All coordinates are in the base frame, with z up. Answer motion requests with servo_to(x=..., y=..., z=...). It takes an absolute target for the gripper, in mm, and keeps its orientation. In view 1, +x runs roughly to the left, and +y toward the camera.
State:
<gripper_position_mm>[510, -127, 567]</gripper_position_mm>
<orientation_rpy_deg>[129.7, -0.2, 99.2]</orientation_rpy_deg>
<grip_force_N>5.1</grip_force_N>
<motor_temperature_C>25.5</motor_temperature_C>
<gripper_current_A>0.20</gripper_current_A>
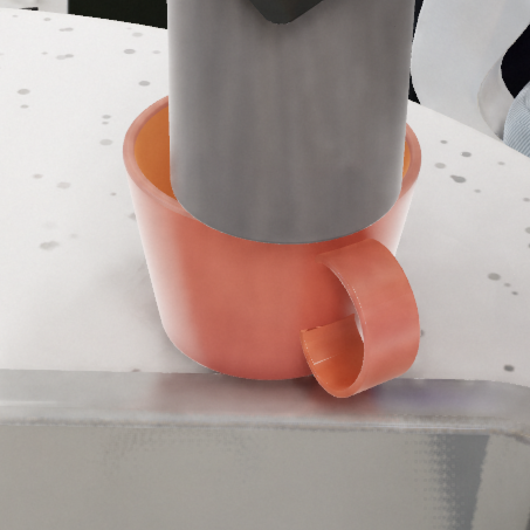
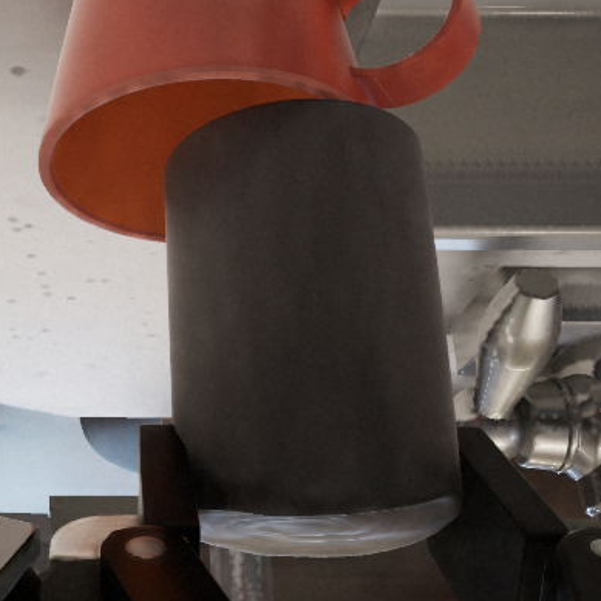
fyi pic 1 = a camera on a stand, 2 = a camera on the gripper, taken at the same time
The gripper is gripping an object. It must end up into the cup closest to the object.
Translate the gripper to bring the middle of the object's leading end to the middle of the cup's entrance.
servo_to(x=515, y=-140, z=567)
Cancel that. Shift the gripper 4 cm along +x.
servo_to(x=550, y=-127, z=567)
